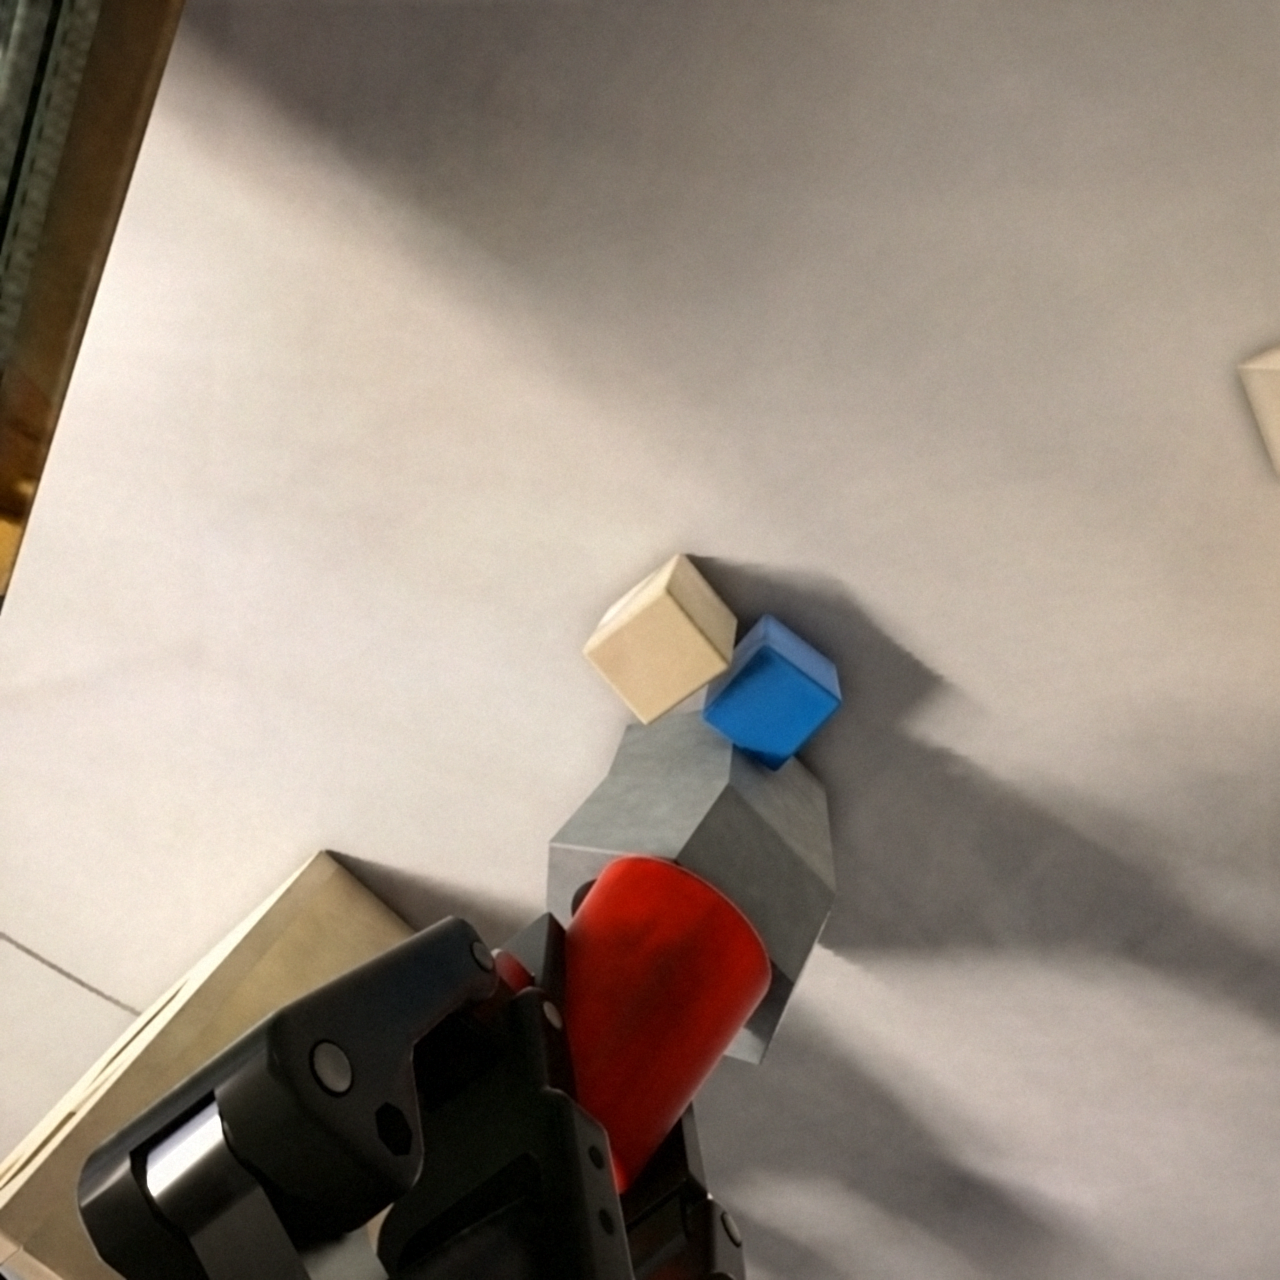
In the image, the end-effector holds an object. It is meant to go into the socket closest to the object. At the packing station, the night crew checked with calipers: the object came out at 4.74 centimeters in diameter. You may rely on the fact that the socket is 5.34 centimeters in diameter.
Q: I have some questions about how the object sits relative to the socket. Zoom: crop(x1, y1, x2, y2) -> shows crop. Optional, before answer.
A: crop(550, 690, 980, 1120)
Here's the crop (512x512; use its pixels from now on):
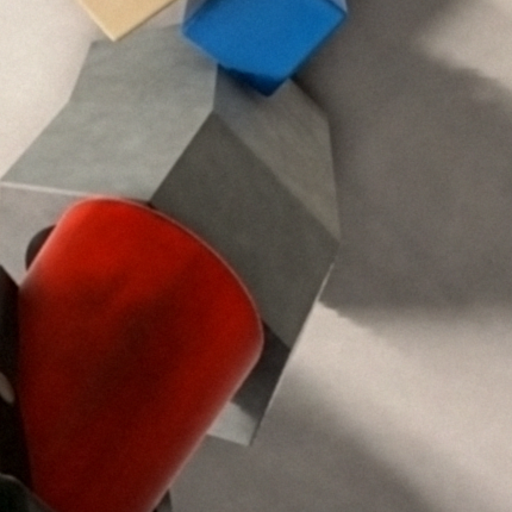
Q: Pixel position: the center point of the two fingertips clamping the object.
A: (41, 390)
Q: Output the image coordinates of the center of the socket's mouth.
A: (123, 315)
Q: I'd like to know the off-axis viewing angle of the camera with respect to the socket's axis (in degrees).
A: 61 deg
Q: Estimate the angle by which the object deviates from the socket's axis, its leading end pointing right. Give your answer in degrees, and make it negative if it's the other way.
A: 1
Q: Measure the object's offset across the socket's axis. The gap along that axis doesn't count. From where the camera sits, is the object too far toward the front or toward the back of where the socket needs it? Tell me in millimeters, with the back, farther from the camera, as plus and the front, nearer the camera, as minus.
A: -24.8 mm
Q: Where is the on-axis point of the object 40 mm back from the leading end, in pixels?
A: (45, 452)
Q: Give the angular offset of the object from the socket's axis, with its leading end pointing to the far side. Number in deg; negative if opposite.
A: -3
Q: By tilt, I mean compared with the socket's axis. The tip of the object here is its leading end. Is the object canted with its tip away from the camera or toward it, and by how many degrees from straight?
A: Tip toward the camera, 3°
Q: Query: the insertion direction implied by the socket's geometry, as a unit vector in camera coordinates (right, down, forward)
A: [0.51, -0.49, 0.71]
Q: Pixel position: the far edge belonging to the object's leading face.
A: (130, 327)
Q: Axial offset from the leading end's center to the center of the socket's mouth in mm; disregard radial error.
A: 3.2 mm
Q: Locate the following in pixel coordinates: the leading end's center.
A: (159, 282)
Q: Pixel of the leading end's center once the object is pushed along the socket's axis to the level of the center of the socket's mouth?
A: (166, 271)
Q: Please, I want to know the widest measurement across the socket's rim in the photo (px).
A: 245 px
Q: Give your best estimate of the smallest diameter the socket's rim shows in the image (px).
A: 122 px
